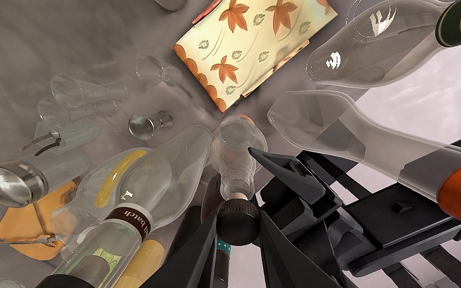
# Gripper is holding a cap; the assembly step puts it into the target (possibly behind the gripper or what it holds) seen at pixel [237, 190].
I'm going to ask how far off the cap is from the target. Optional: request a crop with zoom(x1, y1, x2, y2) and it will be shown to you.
zoom(180, 160, 280, 260)
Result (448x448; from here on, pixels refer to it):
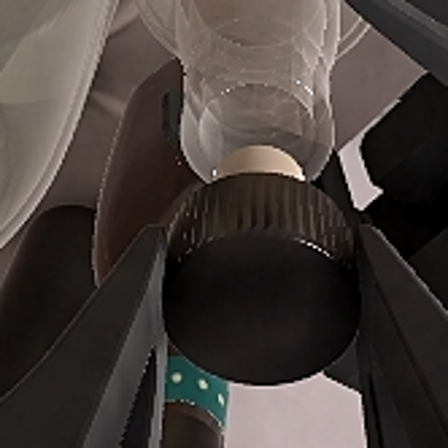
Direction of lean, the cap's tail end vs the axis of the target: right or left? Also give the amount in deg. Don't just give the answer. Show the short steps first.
Leading end at [258, 179]
20 mm back along its center line: [260, 271]
If it were straight, that would be at [259, 270]
The difference has a component of 1.1 px right
At about 6.9 px/mm, that's 1.1 / 6.9 = 0.2 mm
Its tail end leans asin(0.2 / 20) = 1° that way, so its leading end points left
Answer: Right, 1°
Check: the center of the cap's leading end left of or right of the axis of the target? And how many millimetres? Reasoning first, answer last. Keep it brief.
Leading end at [258, 179], target at [256, 137]
Gap along the axis ≈ 14.7 mm
Pushed straight in, it lands at [258, 128]
Its miss has a component of 2.0 px right
Scale that way ≈ 5.19 px/mm
Offset = 2.0 / 5.19 = 0.4 mm
Answer: Right, 0.4 mm
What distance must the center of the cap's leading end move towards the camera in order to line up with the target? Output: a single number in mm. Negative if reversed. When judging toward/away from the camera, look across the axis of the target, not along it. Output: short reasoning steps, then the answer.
Leading end at [258, 179], target at [256, 137]
Gap along the axis ≈ 14.7 mm
Pushed straight in, it lands at [258, 128]
Its miss has a component of 9.2 px towards the camera
Scale that way ≈ 4.43 px/mm
Offset = 9.2 / 4.43 = 2.1 mm
Answer: -2.1
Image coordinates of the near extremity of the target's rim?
[256, 85]
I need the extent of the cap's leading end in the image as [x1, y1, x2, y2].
[214, 141, 303, 214]
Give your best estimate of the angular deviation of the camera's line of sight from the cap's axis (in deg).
39°
